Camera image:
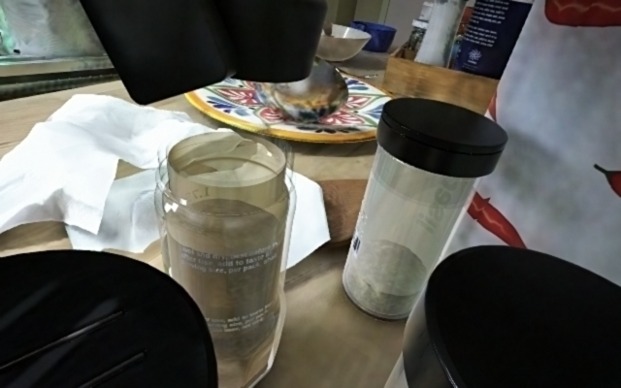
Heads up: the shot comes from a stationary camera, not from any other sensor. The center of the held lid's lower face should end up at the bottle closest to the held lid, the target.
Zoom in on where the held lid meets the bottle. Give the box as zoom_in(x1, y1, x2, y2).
zoom_in(70, 0, 350, 280)
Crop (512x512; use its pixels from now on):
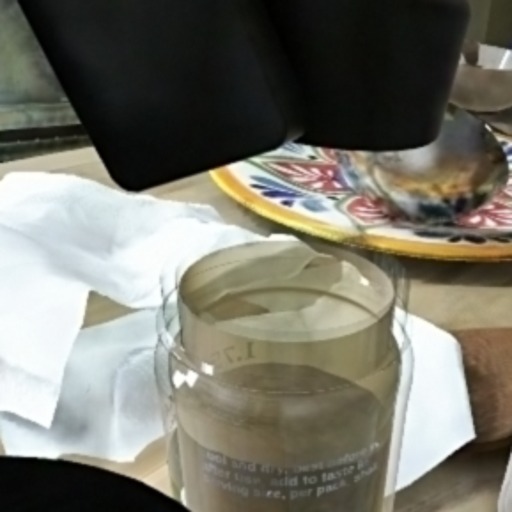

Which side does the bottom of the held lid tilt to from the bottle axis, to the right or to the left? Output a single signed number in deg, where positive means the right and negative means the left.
-6

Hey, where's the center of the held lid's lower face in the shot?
(292, 95)

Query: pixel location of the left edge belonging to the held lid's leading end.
(126, 61)

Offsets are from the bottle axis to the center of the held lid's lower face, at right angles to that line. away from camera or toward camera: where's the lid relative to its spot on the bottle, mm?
away from camera, 1.9 mm

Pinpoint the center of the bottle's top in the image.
(290, 273)

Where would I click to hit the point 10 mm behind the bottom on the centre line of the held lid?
(301, 14)

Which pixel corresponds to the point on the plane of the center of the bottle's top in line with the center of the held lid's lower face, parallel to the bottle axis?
(291, 267)

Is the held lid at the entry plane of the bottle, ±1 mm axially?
No

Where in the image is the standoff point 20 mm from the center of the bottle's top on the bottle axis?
(292, 142)

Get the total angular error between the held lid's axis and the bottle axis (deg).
6 degrees
